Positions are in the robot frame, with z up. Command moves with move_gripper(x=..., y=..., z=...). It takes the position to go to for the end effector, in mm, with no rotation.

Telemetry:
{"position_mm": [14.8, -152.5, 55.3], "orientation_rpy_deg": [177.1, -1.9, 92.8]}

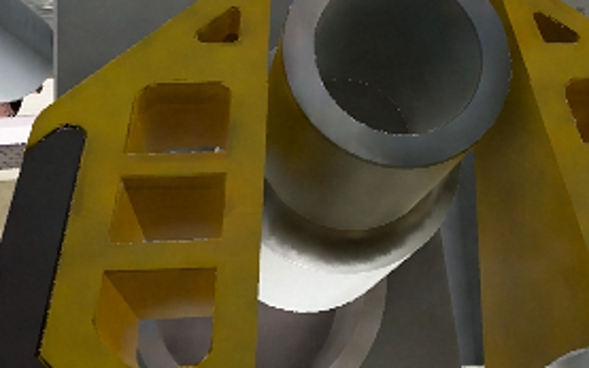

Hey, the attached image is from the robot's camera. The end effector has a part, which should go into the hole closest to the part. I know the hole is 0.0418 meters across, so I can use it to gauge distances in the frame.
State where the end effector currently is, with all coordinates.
[14.8, -152.5, 55.3]
